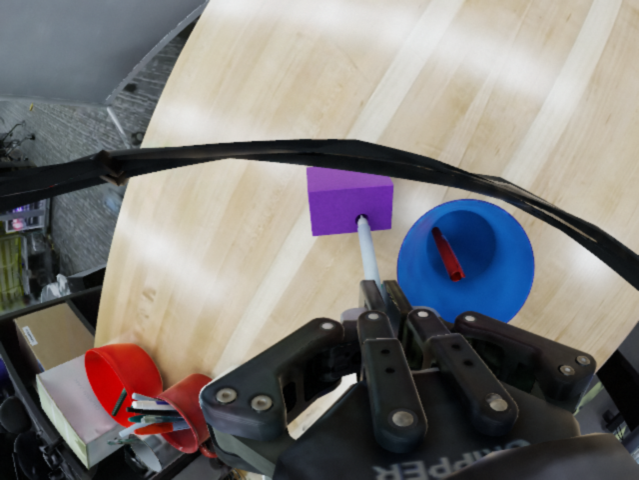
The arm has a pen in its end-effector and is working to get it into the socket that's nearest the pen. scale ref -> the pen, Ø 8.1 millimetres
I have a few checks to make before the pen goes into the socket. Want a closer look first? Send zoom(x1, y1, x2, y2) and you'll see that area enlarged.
zoom(310, 160, 410, 260)
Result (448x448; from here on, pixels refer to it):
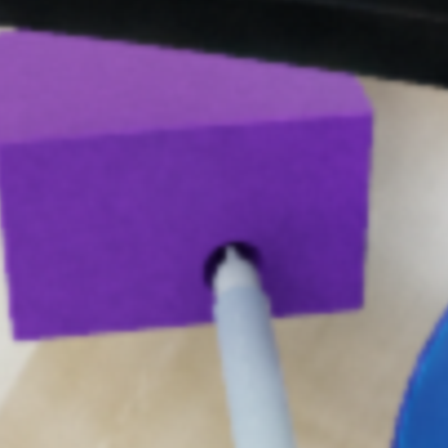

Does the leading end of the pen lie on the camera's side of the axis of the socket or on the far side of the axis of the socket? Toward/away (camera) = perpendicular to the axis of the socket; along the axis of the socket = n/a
camera's side

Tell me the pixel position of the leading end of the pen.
(230, 247)

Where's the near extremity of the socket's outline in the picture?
(226, 243)

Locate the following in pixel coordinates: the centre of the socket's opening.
(234, 269)

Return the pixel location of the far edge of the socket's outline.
(242, 295)

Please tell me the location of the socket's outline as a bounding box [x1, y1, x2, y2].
[202, 241, 266, 296]

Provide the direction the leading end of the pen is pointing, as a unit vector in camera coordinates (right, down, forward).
[-0.01, -0.67, 0.74]

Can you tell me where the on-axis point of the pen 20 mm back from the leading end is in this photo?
(246, 334)

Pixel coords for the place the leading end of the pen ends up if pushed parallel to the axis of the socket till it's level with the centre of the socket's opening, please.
(229, 243)

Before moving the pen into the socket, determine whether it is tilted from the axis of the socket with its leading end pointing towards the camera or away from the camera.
towards

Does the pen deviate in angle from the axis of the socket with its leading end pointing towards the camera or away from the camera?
towards

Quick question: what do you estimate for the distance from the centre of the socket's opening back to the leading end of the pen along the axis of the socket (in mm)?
1.2

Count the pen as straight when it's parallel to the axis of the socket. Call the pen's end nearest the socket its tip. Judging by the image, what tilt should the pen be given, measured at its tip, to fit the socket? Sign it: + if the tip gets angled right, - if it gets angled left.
-4°

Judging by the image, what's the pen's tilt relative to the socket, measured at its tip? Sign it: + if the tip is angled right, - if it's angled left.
4°

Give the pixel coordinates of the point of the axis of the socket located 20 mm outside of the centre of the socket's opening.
(257, 345)

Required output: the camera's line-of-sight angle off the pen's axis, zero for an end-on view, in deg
38
